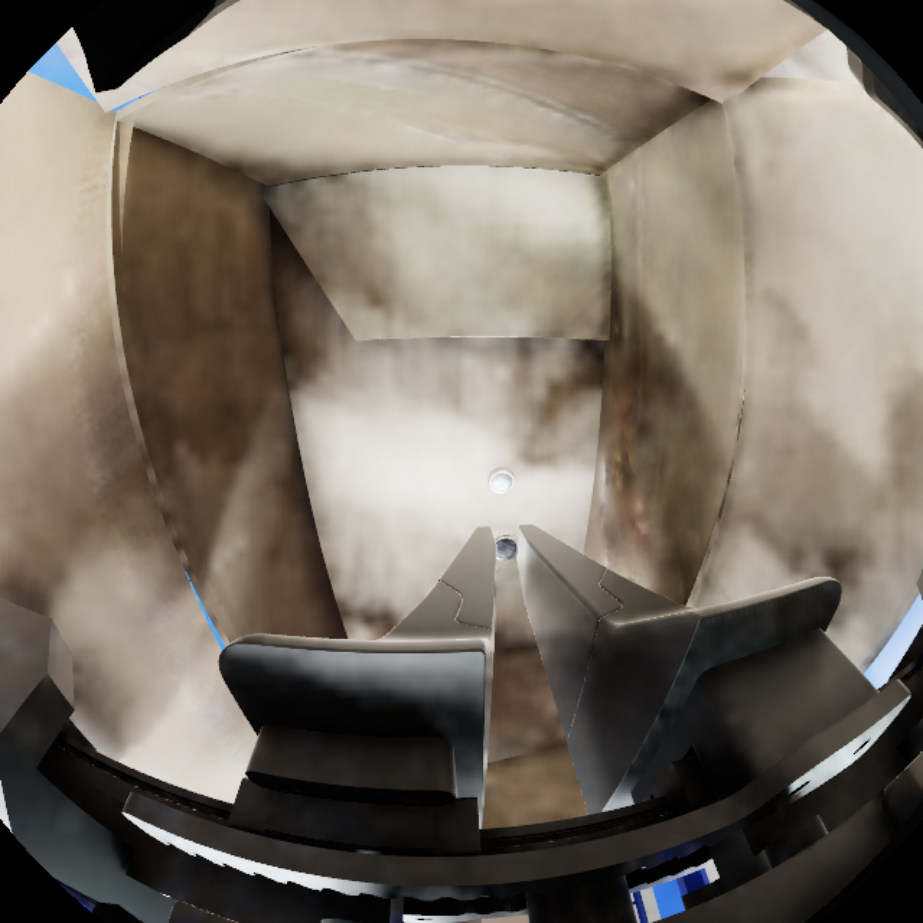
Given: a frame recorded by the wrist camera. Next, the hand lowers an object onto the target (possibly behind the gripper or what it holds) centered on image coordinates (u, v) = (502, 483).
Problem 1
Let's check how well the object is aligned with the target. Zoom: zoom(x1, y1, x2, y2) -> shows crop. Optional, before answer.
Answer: zoom(400, 450, 550, 600)
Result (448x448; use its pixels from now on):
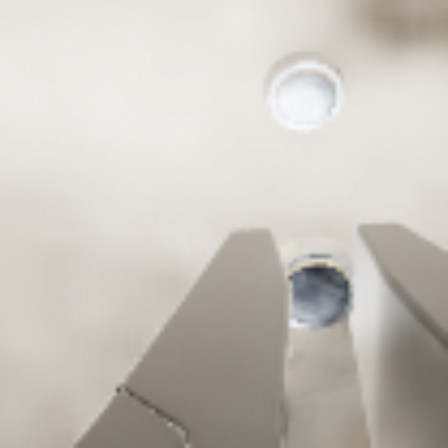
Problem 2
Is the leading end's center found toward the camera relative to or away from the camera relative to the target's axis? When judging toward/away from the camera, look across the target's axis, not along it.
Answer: away
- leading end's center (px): (311, 275)
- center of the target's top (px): (307, 99)
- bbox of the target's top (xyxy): [267, 63, 345, 134]
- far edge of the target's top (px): (315, 133)
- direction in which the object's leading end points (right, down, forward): [-0.03, -0.33, 0.94]
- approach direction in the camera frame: [-0.05, -0.40, 0.91]
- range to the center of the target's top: 13.0 cm
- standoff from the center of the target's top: 24.6 mm
